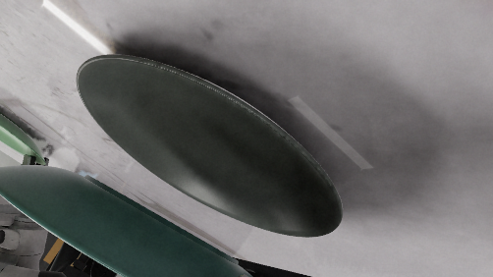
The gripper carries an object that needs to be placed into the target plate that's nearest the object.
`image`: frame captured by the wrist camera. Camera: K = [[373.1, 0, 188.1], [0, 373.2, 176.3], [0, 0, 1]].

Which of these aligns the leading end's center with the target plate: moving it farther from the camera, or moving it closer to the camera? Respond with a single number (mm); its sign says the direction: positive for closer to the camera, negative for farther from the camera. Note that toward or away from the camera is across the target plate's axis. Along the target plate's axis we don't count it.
-16.3

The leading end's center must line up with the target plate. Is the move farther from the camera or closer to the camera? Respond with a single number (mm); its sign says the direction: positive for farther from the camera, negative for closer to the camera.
16.3

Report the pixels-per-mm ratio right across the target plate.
1.6

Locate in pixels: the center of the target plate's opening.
[199, 163]

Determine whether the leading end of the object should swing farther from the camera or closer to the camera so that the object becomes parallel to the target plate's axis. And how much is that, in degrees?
9° farther

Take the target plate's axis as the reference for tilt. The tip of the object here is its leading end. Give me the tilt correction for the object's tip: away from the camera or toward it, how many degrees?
Away from the camera, 9°

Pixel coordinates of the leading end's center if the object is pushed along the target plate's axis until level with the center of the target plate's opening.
[201, 154]

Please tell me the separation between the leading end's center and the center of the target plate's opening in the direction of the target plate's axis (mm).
44.3

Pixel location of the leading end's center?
[162, 217]

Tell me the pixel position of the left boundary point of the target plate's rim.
[81, 92]

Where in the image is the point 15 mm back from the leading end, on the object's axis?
[149, 241]

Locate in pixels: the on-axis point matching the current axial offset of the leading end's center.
[163, 222]

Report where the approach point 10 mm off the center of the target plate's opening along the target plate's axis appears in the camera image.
[191, 176]
